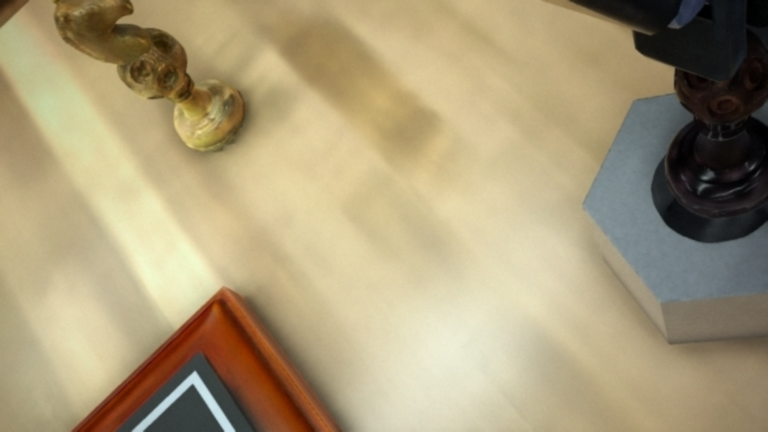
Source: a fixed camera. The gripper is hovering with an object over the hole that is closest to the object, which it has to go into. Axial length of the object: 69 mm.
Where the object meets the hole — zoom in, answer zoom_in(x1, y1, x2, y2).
zoom_in(518, 40, 768, 290)
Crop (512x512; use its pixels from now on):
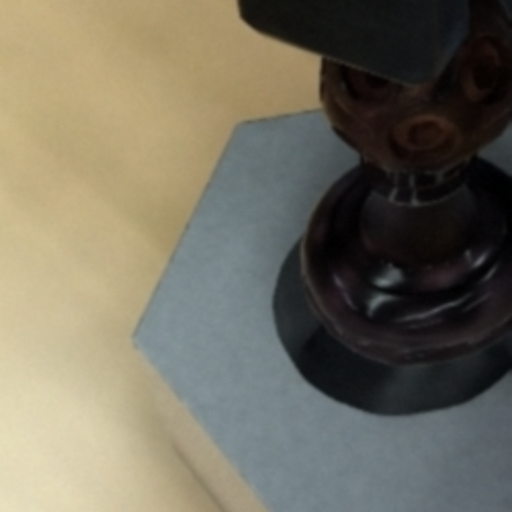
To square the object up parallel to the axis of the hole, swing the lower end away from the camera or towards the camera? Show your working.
Lower end at (419, 274)
30 mm back along its center line: (414, 141)
If it were straight, that would be at (422, 170)
The difference has a component of 30.5 px away from the camera
At about 7.92 px/mm, that's 30.5 / 7.92 = 3.9 mm
Its back end leans asin(3.9 / 30) = 7° that way, so its lower end points towards the camera
So: away
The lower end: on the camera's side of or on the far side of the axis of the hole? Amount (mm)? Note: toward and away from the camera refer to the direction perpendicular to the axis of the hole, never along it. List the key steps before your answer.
Lower end at (419, 274), hole at (401, 300)
Gap along the axis ≈ 1.9 mm
Pushed straight in, it lands at (419, 279)
Its miss has a component of 20.8 px away from the camera
Scale that way ≈ 7.15 px/mm
Offset = 20.8 / 7.15 = 2.9 mm
So: far side, 2.9 mm
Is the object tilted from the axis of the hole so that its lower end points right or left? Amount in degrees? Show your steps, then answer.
Lower end at (419, 274)
30 mm back along its center line: (414, 141)
If it were straight, that would be at (422, 170)
The difference has a component of 8.3 px left
At about 9.5 px/mm, that's 8.3 / 9.5 = 0.9 mm
Its back end leans asin(0.9 / 30) = 2° that way, so its lower end points right
So: right, 2°
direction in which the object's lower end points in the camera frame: [0.35, 0.46, 0.81]
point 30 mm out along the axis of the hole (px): (401, 201)
